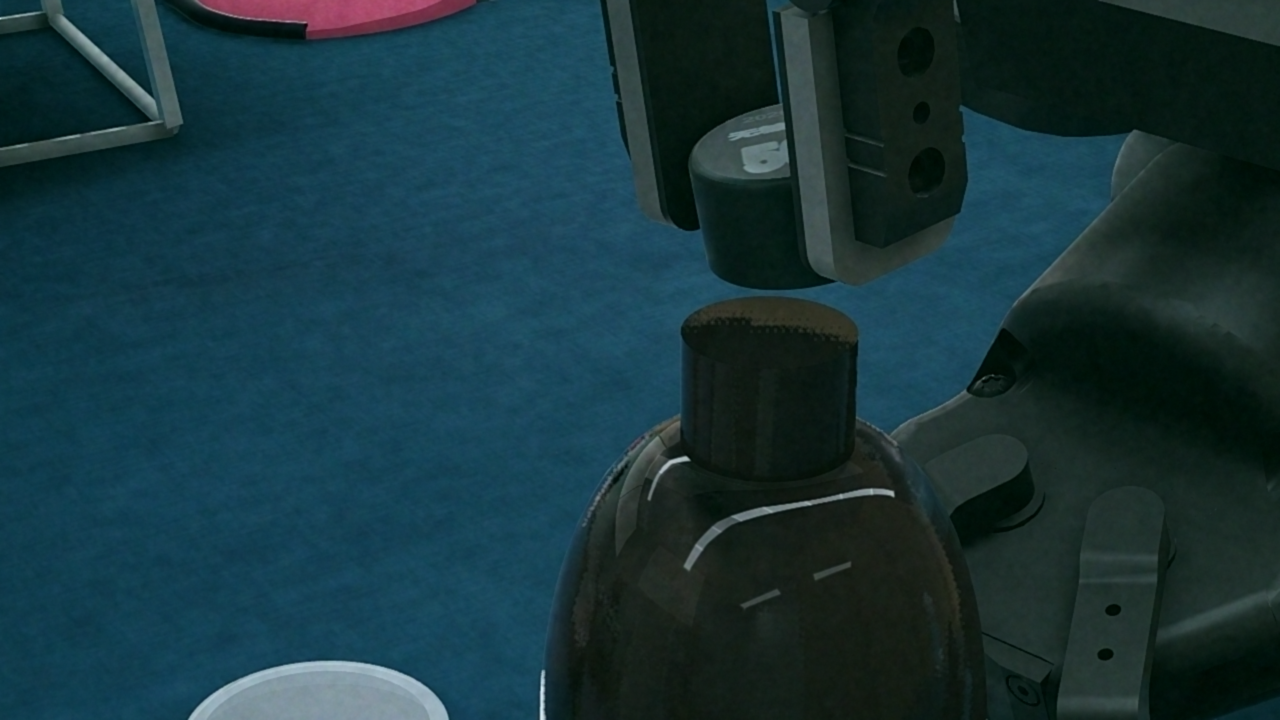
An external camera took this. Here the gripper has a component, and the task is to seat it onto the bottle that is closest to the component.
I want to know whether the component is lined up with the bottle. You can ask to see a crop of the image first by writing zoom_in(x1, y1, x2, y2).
zoom_in(580, 40, 1080, 540)
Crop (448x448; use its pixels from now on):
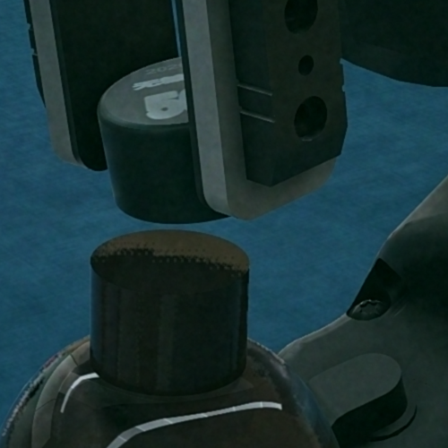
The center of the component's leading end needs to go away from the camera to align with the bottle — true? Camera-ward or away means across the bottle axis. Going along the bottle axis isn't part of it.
No
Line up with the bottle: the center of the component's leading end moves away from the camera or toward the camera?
Toward
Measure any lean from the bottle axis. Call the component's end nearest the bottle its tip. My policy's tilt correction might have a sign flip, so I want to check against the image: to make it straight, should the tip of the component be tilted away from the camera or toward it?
The tip should be tilted toward the camera.
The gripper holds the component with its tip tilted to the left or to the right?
The tip is tilted to the right.
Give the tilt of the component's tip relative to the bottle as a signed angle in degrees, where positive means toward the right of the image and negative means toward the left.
+10°
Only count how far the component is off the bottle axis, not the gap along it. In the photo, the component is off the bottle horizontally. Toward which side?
The right side
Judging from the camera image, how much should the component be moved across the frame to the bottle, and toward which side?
5 mm toward the left
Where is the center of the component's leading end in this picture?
(204, 182)
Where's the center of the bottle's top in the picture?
(169, 260)
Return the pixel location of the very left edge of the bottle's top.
(89, 259)
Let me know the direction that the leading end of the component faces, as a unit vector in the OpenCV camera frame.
[0.19, 0.88, 0.44]
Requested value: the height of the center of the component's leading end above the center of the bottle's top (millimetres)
9
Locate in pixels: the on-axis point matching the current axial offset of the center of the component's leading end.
(170, 205)
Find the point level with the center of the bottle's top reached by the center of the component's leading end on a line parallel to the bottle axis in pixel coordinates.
(203, 237)
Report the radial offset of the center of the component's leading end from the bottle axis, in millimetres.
10
